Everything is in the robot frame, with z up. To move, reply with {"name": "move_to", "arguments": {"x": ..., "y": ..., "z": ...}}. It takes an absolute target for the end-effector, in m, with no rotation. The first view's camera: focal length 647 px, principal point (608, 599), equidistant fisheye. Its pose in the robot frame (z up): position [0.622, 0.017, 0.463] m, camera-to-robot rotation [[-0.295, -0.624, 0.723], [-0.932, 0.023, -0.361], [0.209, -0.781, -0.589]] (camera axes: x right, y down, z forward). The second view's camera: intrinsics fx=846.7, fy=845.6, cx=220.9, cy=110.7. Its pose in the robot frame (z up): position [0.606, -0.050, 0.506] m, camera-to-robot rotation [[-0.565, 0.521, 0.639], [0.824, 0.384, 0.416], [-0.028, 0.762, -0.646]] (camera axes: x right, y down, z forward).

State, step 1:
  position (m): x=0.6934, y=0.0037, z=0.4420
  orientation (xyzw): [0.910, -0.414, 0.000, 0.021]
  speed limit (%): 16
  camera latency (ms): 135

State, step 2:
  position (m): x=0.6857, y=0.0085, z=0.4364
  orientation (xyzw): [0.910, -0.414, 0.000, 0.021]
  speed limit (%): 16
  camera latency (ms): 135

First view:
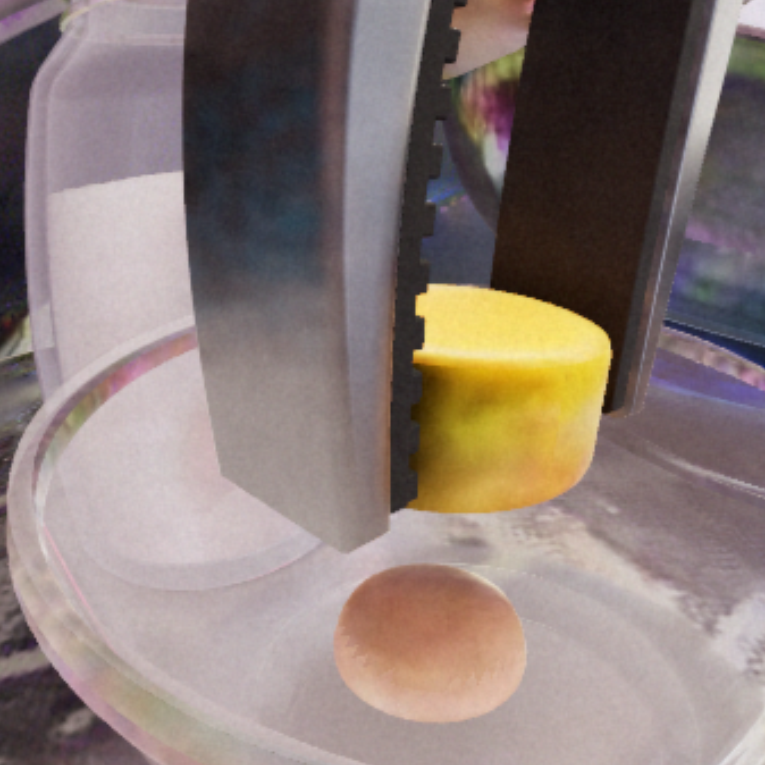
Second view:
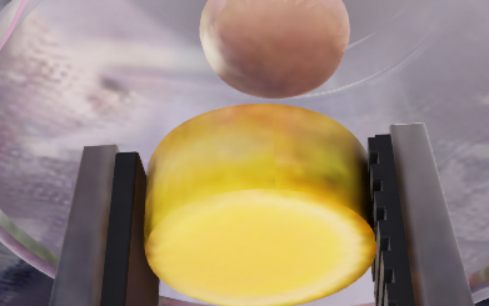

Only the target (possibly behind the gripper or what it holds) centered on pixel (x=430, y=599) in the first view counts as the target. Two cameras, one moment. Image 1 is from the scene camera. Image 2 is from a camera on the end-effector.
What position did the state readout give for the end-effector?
x=0.6857, y=0.0085, z=0.4364
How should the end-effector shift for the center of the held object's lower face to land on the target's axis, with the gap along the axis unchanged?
{"name": "move_to", "arguments": {"x": 0.6822, "y": 0.0096, "z": 0.4364}}
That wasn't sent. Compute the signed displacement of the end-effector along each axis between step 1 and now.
x=-0.0077, y=0.0048, z=-0.0056
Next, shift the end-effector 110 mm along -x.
{"name": "move_to", "arguments": {"x": 0.5757, "y": 0.0085, "z": 0.4364}}
